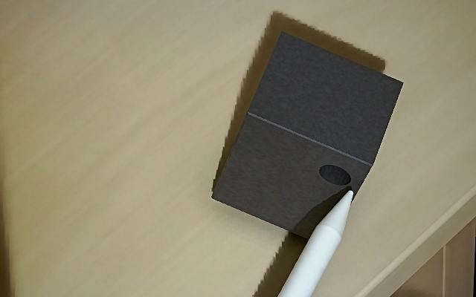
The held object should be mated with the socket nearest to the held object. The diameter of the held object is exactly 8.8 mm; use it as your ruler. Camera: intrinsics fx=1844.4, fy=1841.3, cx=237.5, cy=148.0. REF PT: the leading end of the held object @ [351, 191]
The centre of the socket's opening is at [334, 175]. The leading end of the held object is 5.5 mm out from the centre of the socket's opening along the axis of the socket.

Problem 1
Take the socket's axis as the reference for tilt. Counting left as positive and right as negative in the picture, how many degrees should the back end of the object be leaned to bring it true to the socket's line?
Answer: -7.0°
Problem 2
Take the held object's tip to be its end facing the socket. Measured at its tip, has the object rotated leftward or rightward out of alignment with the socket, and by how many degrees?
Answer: Rightward, 7.0°
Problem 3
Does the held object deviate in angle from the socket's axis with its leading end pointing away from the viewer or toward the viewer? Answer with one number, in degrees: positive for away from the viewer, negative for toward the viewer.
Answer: -3.6
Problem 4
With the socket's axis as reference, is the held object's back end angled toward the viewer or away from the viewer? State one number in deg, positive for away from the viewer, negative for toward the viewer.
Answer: 3.6
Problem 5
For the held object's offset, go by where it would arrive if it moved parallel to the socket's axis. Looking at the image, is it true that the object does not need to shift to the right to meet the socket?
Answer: Yes
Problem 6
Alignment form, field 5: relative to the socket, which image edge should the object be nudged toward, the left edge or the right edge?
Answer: Left edge
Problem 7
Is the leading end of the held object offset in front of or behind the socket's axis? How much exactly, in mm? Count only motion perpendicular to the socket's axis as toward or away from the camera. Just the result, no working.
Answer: in front, 3 mm
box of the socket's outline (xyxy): [319, 164, 350, 185]
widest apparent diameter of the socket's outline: 34 px
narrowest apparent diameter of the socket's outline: 18 px
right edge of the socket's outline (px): [350, 181]
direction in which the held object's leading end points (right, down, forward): [0.45, -0.76, 0.47]
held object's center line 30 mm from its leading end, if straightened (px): [322, 269]
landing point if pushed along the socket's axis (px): [356, 177]
